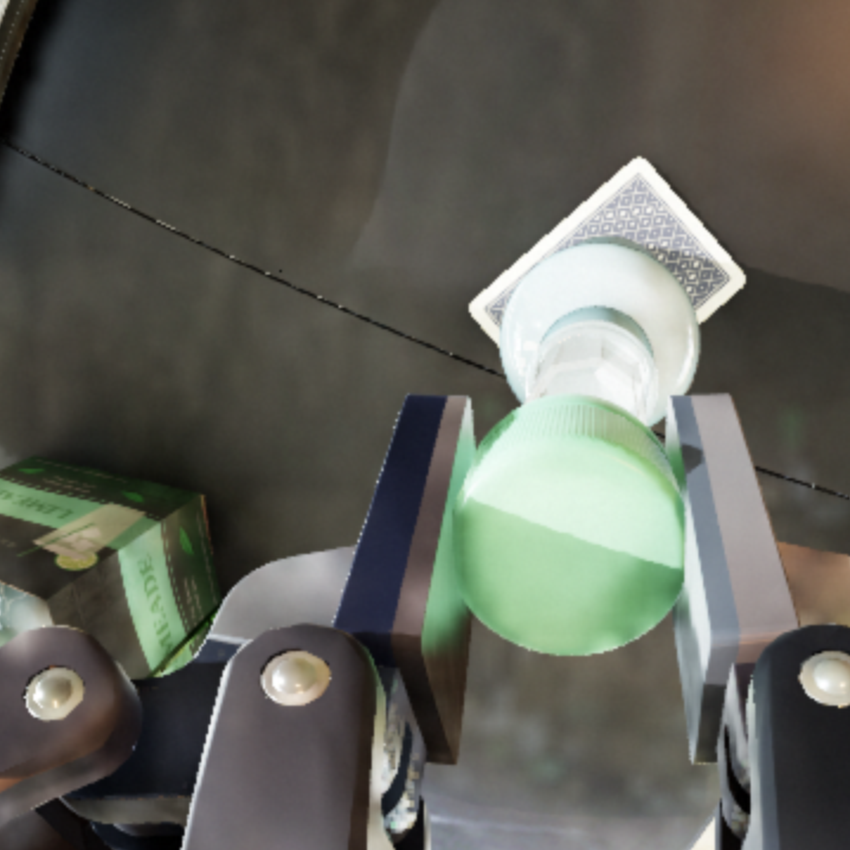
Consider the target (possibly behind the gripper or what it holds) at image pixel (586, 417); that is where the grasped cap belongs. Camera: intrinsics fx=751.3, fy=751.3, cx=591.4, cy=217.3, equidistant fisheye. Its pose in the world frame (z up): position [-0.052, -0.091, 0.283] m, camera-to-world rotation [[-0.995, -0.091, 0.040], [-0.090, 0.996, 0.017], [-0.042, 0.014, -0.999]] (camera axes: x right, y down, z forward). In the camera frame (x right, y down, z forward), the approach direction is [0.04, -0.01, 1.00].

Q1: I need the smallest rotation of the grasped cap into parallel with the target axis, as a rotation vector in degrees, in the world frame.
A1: [-3, 3, 0]
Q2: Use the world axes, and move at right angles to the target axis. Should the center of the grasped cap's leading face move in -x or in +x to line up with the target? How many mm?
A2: 0 mm
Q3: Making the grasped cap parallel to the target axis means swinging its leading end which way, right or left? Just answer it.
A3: Right
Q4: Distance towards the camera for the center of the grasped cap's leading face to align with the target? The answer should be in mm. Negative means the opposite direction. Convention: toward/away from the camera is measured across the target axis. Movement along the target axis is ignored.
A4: 2
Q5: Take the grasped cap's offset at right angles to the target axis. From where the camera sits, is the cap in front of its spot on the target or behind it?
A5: behind
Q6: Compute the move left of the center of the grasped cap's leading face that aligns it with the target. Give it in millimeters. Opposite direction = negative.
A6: 0
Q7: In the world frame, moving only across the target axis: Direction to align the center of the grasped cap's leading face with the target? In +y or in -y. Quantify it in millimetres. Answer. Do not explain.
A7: 2 mm -y
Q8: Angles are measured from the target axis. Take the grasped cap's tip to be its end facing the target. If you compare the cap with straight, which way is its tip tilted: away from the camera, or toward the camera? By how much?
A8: Away from the camera, 3 degrees
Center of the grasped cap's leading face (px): [571, 486]
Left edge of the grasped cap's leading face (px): [475, 469]
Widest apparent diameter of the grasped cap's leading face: 194 px
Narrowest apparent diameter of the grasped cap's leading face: 179 px
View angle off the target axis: 16 deg
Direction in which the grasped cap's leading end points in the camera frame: [-0.02, 0.04, 1.00]
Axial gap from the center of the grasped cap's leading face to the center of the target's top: 27 mm
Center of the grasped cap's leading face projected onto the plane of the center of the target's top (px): [582, 426]
